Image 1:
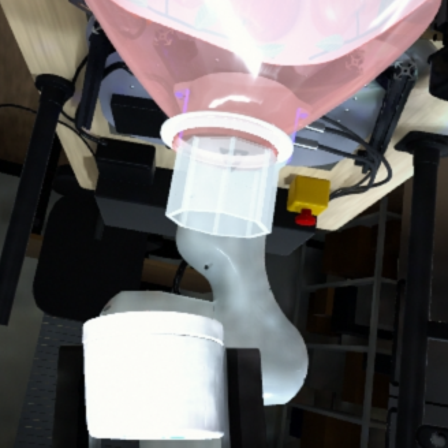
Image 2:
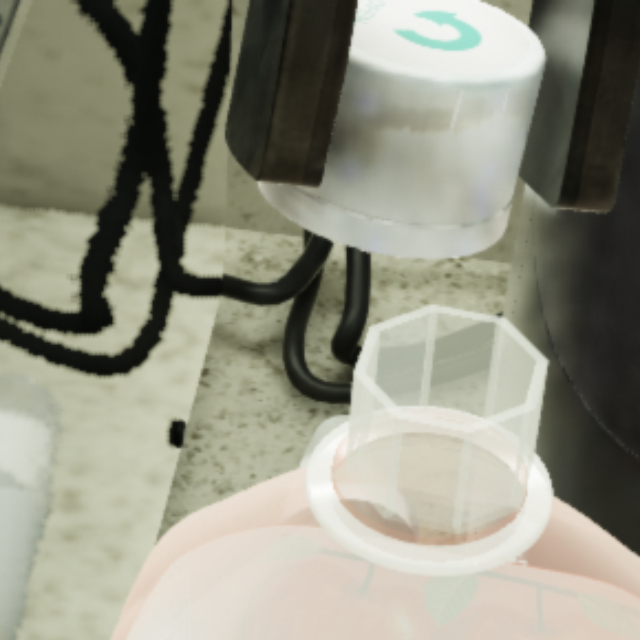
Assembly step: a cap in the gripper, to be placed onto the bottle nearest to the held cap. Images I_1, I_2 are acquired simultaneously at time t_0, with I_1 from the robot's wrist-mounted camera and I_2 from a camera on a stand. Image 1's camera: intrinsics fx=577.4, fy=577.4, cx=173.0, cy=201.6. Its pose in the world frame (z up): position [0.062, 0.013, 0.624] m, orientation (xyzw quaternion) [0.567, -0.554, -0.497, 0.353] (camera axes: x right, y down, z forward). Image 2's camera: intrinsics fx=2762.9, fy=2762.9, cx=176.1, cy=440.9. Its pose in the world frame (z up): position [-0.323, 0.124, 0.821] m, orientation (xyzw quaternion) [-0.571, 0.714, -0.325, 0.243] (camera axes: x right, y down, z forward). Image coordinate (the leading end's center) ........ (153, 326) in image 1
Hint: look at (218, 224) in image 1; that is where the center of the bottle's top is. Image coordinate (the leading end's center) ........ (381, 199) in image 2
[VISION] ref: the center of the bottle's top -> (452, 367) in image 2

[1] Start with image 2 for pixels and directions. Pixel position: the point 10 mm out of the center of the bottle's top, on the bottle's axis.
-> (459, 306)

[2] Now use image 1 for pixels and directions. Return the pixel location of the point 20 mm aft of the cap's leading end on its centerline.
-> (152, 422)

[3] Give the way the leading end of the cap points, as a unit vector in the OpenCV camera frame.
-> [0.00, -0.91, 0.41]

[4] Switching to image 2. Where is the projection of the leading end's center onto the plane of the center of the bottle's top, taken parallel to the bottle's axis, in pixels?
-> (366, 363)

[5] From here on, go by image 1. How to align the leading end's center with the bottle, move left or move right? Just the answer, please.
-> Right

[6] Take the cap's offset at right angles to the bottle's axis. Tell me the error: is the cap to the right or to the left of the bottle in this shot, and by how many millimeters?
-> To the left, 10.9 millimeters

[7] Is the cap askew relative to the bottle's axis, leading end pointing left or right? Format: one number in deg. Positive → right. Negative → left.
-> -9.8

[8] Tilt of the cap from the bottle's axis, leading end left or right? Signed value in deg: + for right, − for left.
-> -9.8

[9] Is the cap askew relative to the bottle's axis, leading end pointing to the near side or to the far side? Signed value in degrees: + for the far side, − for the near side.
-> +9.4

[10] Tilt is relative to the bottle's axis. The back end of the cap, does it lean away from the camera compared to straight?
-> No

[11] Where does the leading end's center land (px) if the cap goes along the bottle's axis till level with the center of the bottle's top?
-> (173, 214)

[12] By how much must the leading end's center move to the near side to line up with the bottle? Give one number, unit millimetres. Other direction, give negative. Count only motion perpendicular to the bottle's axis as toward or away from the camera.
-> -1.8

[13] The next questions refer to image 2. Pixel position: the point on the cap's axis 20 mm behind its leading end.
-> (417, 49)
